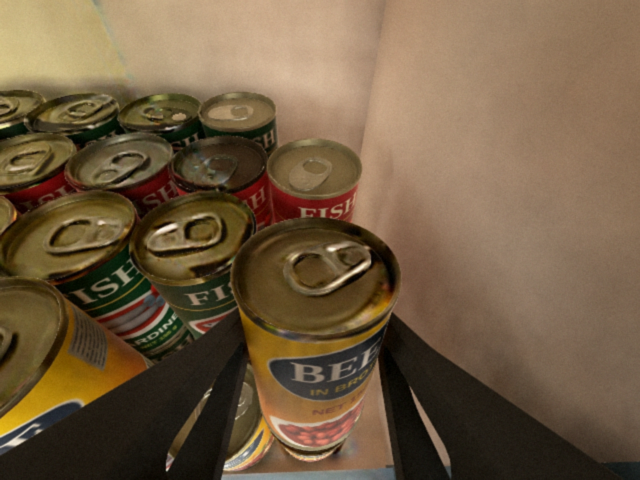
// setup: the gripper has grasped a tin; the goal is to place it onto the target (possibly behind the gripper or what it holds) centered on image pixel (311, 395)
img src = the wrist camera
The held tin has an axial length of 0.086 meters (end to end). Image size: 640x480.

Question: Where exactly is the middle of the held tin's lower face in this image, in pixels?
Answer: x=312, y=388
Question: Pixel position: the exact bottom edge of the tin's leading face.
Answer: x=311, y=451
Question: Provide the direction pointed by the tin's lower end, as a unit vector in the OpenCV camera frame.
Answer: [-0.03, 0.78, 0.62]
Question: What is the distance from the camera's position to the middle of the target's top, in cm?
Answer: 17.7 cm
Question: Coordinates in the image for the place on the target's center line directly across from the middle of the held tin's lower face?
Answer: x=312, y=388
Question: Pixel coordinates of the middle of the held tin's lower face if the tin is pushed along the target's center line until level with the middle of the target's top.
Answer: x=312, y=394
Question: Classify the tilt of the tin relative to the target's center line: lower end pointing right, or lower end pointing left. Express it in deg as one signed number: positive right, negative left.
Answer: 0
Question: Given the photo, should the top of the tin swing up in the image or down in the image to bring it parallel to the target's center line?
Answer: Down
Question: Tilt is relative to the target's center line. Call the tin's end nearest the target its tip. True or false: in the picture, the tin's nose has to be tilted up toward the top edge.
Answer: True
